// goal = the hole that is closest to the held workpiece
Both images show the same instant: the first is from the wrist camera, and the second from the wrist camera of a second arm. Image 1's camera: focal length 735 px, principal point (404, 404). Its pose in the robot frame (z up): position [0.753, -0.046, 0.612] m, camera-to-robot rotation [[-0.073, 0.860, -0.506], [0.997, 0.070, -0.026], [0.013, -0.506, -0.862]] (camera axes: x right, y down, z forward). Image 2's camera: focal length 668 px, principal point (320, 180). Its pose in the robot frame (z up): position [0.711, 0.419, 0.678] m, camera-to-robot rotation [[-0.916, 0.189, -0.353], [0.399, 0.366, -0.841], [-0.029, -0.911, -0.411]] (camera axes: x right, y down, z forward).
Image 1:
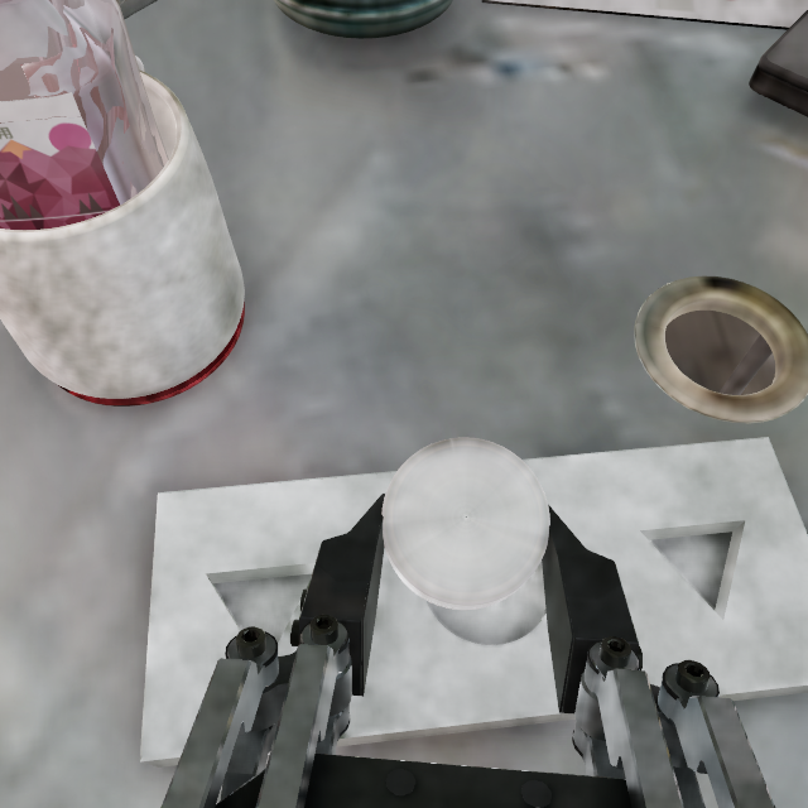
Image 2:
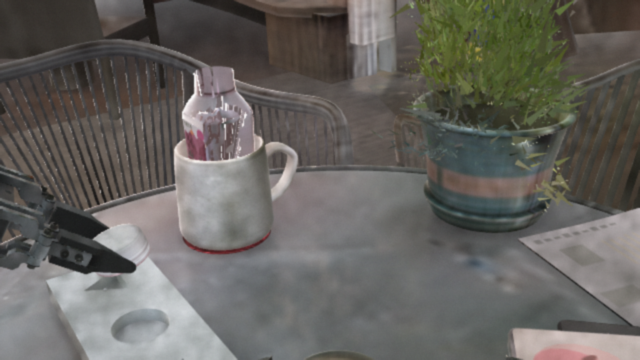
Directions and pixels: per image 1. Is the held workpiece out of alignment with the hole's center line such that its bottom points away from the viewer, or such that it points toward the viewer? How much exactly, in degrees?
13° away
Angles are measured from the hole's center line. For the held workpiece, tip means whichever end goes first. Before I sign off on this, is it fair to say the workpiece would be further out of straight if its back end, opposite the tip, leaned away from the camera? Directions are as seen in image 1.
No
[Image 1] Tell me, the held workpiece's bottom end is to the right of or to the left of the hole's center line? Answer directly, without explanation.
left
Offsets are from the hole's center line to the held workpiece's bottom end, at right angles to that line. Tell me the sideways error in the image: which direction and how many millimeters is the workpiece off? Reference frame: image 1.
Left, 11.2 mm
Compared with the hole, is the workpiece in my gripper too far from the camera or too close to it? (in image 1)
It's too close to the camera.
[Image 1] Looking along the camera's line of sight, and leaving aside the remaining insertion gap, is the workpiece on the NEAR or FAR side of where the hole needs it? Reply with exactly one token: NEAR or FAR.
NEAR
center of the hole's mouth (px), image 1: (487, 577)
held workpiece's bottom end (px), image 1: (462, 527)
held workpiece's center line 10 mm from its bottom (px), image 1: (464, 522)
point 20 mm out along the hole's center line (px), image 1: (494, 558)
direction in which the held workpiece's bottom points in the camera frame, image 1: [0.03, 0.30, 0.95]
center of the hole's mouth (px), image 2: (140, 325)
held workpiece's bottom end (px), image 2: (123, 259)
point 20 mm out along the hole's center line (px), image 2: (136, 303)
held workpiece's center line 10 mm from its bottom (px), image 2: (117, 248)
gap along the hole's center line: 0.0525 m
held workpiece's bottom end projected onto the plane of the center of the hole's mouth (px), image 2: (133, 317)
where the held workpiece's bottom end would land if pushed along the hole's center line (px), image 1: (449, 584)
